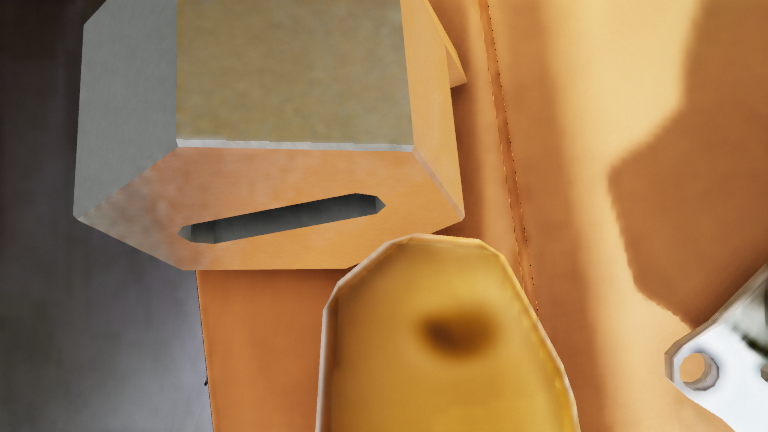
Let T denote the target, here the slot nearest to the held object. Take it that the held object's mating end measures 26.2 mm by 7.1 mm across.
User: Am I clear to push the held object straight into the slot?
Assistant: No. Roll the held object 13.3 degrees counterclockwise, as seen from its rear end. Shift the held object 16.9 mm left and 10.9 mm away from the camera. Then slide it straight in.

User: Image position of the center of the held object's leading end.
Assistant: [423, 236]

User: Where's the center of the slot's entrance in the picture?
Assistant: [279, 220]

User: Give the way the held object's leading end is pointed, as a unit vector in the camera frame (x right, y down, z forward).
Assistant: [-0.10, -0.93, 0.35]

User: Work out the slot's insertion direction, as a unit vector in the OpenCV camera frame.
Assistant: [-0.08, -0.93, 0.35]

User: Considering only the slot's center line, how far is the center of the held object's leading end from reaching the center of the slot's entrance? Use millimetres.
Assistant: 7.1 mm

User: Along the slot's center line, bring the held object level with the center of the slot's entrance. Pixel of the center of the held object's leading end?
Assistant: [418, 177]
